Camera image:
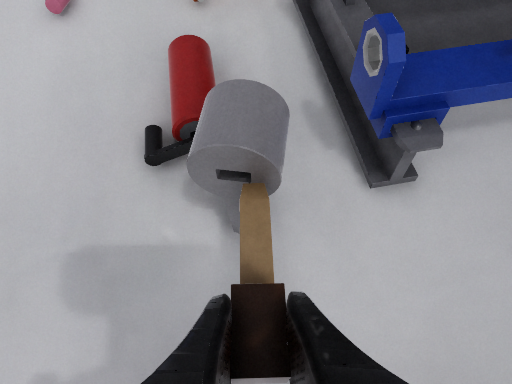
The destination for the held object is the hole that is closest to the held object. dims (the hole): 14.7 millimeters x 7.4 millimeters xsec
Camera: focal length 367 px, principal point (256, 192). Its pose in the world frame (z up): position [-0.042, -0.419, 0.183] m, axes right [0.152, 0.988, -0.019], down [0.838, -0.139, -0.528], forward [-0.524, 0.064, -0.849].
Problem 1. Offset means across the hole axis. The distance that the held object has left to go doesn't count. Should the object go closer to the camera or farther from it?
Closer

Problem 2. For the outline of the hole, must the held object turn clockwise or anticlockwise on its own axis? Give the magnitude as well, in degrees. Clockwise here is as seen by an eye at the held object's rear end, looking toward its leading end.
anticlockwise, 2°

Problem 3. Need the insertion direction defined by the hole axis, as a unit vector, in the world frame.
[-0.96, 0.29, 0.00]

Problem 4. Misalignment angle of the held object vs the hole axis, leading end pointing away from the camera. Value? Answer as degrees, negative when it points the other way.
4

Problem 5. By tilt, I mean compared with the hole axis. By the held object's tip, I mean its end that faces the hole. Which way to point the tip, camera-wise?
Toward the camera.

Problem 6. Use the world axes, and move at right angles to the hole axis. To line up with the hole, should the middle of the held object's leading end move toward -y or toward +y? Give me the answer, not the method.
-y

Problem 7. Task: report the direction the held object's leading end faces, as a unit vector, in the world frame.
[-0.99, 0.12, -0.05]

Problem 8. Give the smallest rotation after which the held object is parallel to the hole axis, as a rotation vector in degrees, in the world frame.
[1, 3, -10]

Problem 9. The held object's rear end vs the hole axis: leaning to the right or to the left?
right

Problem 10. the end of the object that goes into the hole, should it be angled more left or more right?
right

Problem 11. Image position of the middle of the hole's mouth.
(233, 176)

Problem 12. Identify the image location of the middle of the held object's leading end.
(253, 184)

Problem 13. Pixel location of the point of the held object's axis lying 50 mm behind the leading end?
(257, 302)

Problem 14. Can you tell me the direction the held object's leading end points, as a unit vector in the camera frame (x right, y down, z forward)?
[-0.03, -0.82, 0.57]

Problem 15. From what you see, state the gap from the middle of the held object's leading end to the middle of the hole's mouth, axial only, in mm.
1 mm

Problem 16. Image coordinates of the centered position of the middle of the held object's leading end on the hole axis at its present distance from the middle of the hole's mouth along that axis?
(233, 178)

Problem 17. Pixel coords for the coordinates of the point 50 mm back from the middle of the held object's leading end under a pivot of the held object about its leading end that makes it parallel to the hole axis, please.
(233, 303)

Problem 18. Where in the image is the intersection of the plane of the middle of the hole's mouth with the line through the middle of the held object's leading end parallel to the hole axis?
(254, 181)

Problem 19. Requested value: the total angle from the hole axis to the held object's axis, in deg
10°
